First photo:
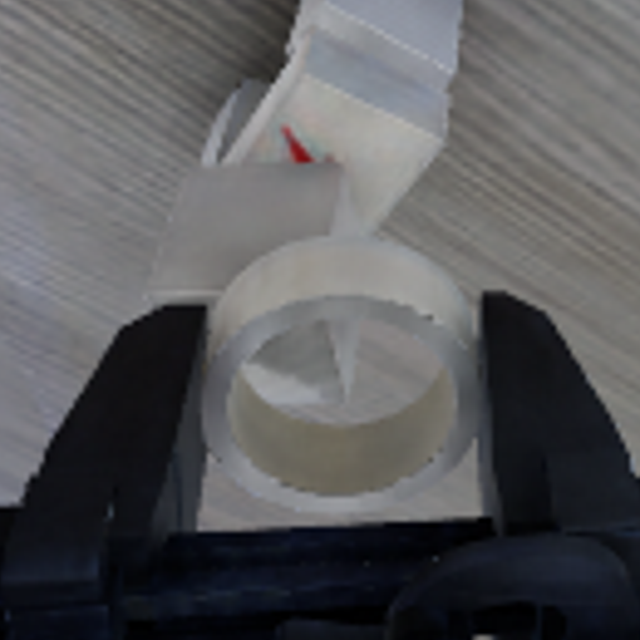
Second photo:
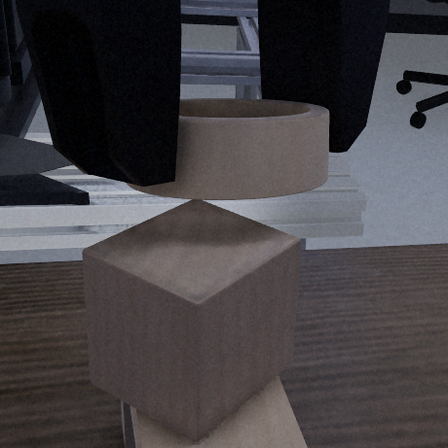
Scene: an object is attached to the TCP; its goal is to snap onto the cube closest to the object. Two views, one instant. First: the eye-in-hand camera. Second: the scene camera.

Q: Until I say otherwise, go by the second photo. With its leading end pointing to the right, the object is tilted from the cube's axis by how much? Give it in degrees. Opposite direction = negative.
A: 1.4
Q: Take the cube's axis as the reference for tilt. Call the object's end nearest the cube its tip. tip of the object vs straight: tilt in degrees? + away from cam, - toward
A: -13.5°
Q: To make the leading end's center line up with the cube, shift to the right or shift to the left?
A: left
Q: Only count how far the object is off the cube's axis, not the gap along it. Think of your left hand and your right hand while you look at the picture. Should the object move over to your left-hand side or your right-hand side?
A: It should move over to the left-hand side.
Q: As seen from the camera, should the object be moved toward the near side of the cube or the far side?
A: near
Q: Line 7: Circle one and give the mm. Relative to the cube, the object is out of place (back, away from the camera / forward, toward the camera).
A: Back, away from the camera, 18.2 mm
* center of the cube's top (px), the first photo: [249, 353]
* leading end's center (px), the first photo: [342, 344]
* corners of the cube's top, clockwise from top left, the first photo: [141, 295], [323, 290], [349, 406], [181, 410]
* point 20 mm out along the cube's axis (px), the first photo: [223, 456]
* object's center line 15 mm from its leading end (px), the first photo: [342, 409]
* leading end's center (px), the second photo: [230, 178]
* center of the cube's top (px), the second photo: [196, 242]
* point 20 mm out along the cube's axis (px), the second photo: [196, 146]
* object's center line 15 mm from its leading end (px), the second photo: [229, 108]
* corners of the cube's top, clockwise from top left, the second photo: [79, 247], [196, 194], [303, 238], [196, 304]
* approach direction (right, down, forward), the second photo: [-0.11, 0.91, 0.40]
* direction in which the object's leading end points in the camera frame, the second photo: [-0.03, 0.98, 0.19]
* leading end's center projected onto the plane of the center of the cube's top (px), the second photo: [229, 199]
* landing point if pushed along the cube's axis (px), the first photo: [347, 318]
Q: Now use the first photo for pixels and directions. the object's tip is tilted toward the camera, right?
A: no
